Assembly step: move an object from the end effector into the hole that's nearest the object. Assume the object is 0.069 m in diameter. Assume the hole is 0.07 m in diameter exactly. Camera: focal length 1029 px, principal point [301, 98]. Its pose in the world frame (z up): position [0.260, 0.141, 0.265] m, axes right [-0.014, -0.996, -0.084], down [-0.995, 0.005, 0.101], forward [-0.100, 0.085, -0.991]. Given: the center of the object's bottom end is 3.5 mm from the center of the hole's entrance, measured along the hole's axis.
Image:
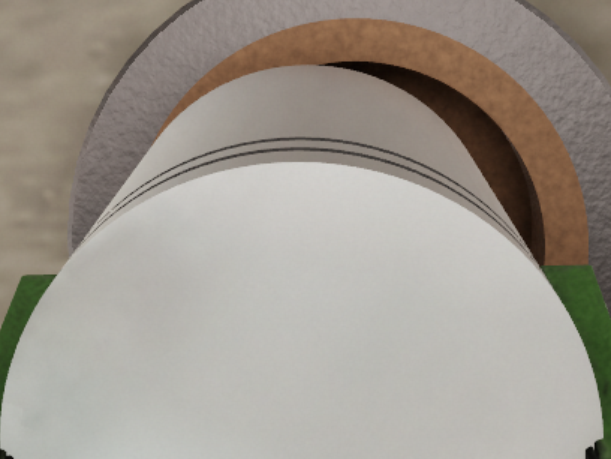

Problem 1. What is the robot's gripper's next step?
Tilt the object's tail end 4° to the left and 4° toward the top of the picture, pivoting on its leading end. Shift the object 9 mm to the right. Then push it straight in.

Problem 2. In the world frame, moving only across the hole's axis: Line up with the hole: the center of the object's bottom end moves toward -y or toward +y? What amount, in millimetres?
-y, 9 mm

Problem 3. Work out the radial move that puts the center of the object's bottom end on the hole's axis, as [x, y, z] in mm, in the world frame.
[-0.4, -8.6, 0.0]

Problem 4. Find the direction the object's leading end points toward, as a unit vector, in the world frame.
[0.08, 0.06, -1.00]
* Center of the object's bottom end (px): [308, 250]
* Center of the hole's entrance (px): [355, 247]
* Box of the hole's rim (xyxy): [171, 61, 544, 427]
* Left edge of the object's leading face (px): [122, 250]
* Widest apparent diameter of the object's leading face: 373 px
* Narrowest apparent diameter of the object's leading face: 357 px
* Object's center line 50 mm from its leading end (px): [303, 366]
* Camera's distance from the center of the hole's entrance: 19.5 cm
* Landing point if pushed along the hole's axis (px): [309, 245]
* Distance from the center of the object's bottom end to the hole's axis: 9 mm
